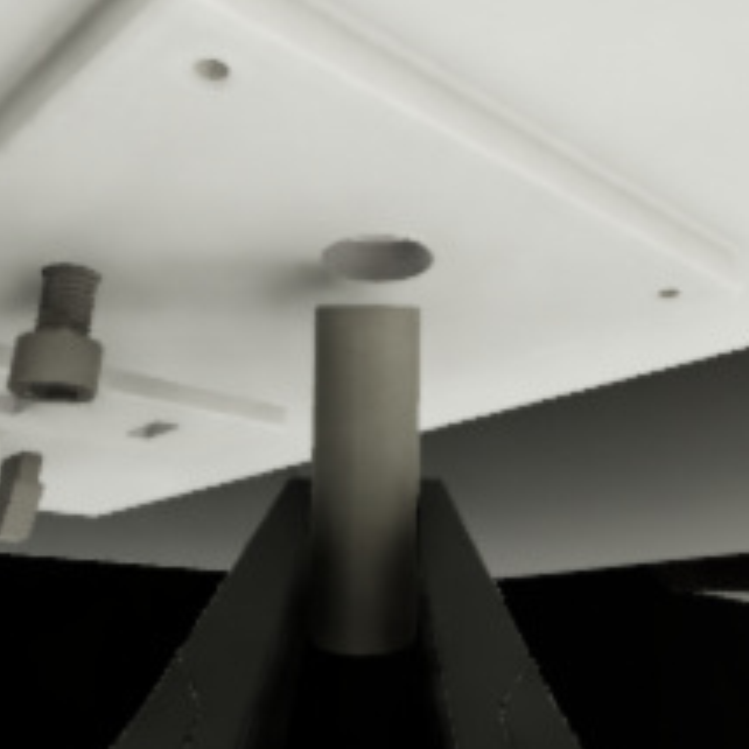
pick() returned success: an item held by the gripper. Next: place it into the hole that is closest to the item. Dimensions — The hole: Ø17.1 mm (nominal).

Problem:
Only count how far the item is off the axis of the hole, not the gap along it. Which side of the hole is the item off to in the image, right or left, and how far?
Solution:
Left, 1.3 mm
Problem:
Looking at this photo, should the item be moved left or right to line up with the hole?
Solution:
It should be moved right.
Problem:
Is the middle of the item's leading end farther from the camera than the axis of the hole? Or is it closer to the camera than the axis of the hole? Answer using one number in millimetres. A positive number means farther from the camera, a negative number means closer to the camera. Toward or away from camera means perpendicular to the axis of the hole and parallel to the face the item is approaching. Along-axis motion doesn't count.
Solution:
1.6
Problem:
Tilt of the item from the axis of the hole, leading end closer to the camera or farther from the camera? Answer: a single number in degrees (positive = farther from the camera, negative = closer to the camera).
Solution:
-21.6
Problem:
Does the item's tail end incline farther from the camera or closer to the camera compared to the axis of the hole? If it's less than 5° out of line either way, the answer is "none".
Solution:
Farther
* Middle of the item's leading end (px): x=367, y=305
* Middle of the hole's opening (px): x=376, y=260
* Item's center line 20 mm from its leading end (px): x=365, y=438
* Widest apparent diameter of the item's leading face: 106 px
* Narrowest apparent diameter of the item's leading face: 1 px
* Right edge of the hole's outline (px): x=432, y=261
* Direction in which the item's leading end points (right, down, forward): [0.01, -1.00, 0.08]
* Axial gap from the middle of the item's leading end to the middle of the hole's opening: 6.9 mm
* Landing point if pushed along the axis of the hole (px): x=368, y=264
